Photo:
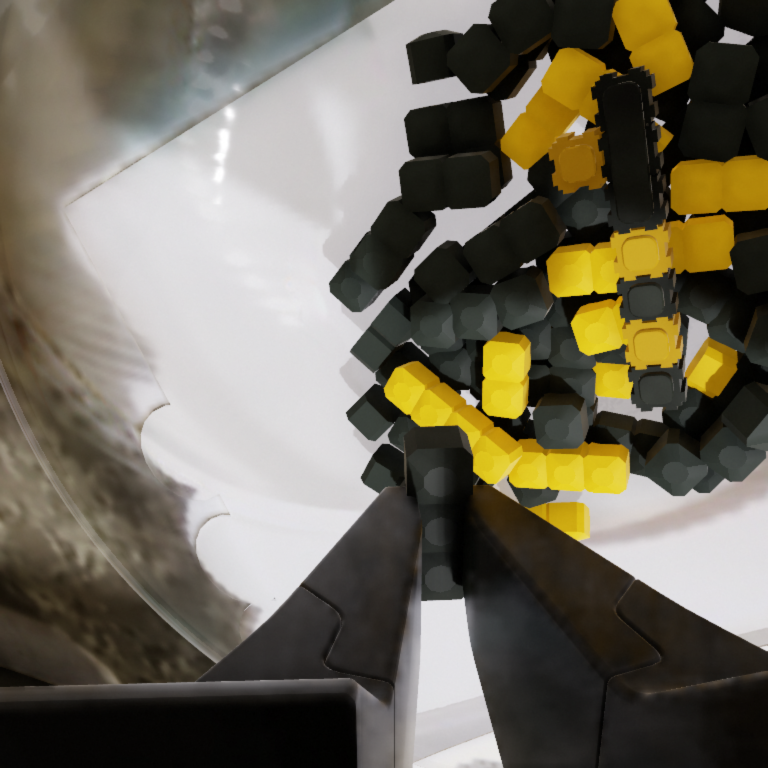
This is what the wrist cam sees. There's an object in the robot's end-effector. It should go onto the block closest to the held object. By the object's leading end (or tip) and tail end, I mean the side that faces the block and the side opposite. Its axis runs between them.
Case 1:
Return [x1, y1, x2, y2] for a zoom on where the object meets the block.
[280, 250, 640, 610]
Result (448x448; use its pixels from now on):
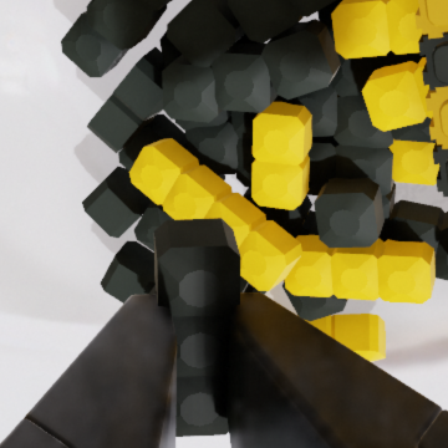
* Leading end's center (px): [193, 313]
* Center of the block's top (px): [275, 164]
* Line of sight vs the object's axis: 31°
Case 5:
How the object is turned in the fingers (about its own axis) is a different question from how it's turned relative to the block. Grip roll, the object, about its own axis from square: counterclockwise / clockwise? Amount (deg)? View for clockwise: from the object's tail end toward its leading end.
1° counterclockwise
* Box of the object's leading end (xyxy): [153, 217, 233, 401]
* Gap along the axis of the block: 39.6 mm
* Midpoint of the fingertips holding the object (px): [187, 339]
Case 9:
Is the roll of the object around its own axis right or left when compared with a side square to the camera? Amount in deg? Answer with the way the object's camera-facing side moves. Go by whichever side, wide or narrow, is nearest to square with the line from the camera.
8° right
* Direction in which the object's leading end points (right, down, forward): [-0.03, -0.38, 0.92]
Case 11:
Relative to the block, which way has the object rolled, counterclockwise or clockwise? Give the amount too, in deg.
0°
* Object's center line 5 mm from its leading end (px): [197, 337]
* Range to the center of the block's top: 14.8 cm
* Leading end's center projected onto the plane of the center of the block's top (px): [277, 179]
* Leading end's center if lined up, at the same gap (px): [190, 295]
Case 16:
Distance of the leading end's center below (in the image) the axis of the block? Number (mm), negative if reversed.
2.2
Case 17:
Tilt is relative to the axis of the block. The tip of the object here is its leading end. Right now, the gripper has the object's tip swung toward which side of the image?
Left
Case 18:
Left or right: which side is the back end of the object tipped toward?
Right
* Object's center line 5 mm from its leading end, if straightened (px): [179, 336]
